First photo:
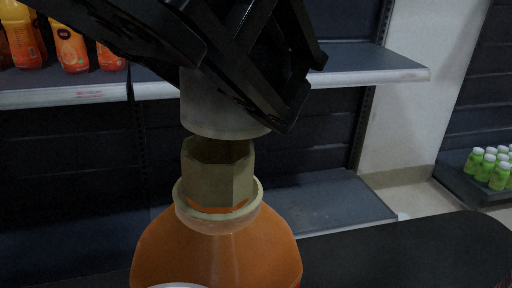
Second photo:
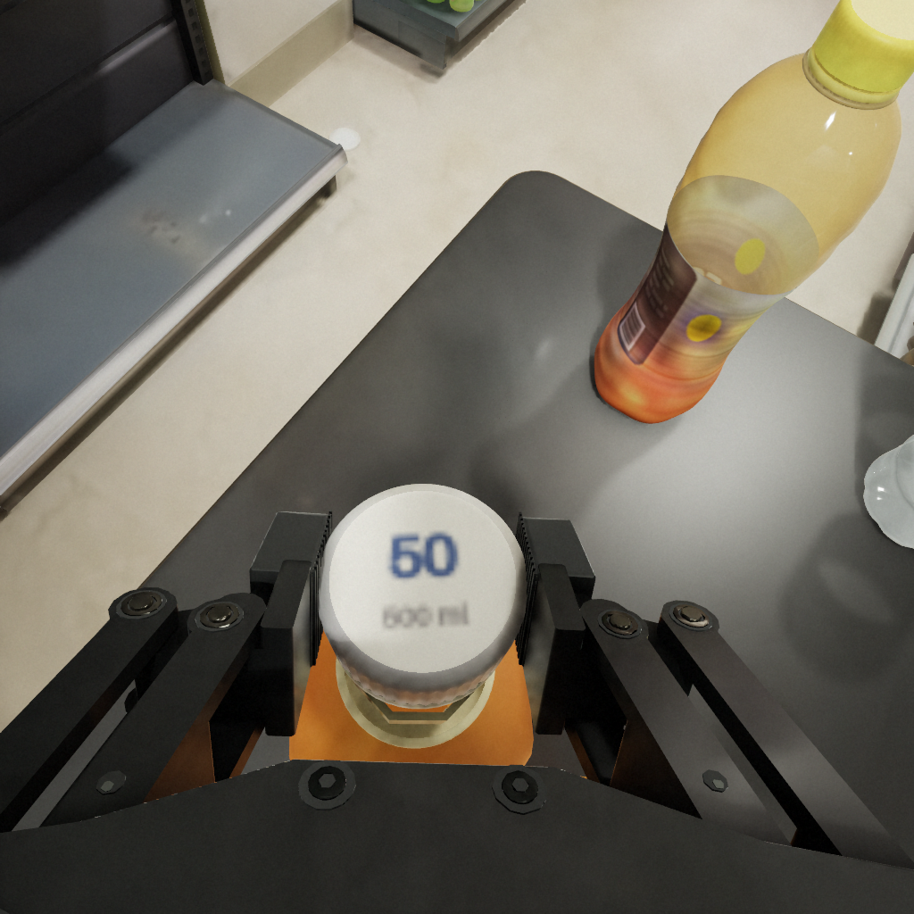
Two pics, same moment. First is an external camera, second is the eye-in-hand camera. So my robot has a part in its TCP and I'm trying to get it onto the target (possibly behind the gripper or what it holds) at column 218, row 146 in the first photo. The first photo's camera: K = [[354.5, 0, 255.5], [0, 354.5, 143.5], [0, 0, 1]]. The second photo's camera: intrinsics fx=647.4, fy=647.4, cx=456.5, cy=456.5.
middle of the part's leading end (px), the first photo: (228, 120)
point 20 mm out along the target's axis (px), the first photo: (218, 92)
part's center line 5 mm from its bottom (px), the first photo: (228, 106)
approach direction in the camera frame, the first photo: [-0.05, 0.87, 0.50]
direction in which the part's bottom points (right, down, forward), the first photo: [-0.07, 0.89, 0.45]
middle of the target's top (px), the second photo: (420, 647)
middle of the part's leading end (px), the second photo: (420, 611)
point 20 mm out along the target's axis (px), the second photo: (425, 629)
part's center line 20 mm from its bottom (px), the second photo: (423, 577)
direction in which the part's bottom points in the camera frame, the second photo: [-0.07, 0.46, 0.88]
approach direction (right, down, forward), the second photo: [-0.09, 0.41, 0.91]
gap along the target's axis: 8 mm
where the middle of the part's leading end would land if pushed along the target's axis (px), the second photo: (419, 620)
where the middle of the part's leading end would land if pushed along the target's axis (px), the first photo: (228, 141)
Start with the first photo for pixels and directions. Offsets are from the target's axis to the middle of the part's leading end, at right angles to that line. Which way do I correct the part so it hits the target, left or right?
left
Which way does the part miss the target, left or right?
right
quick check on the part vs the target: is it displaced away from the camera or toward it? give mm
away from the camera, 4 mm
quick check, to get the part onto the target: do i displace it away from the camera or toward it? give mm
toward the camera, 4 mm
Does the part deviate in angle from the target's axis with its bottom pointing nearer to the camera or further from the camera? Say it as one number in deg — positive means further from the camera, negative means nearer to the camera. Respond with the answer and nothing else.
-3
